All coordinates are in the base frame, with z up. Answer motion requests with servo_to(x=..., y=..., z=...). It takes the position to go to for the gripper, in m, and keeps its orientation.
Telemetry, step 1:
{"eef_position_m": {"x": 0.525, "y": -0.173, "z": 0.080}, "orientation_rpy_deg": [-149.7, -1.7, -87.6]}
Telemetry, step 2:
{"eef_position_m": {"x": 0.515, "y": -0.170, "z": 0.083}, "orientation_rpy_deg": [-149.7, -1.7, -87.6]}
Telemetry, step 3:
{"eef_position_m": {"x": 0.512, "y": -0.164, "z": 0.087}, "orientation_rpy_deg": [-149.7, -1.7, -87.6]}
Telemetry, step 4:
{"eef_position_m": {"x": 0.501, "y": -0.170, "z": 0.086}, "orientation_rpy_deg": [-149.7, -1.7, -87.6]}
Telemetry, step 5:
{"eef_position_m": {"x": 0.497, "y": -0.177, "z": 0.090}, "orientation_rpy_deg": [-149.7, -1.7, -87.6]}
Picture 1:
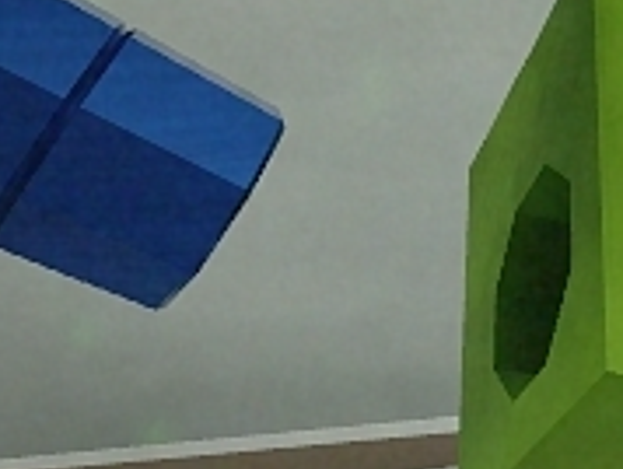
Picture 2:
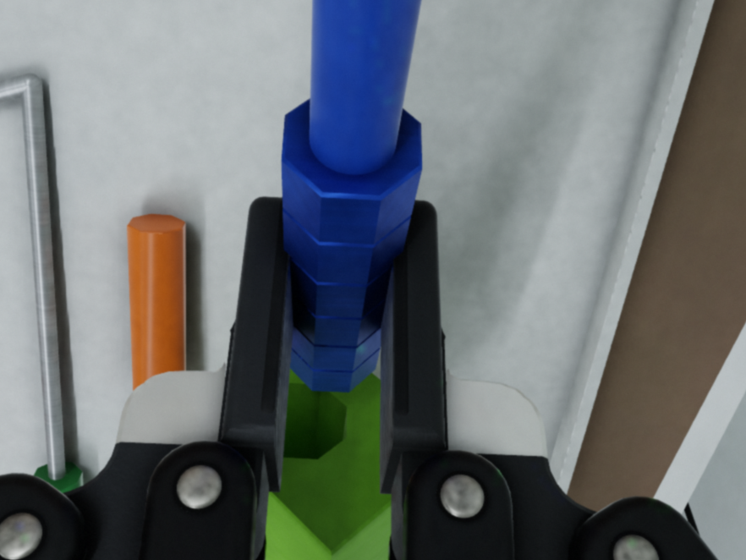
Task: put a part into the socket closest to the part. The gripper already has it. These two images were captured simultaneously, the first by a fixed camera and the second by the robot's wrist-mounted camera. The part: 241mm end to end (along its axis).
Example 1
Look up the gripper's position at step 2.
{"x": 0.515, "y": -0.170, "z": 0.083}
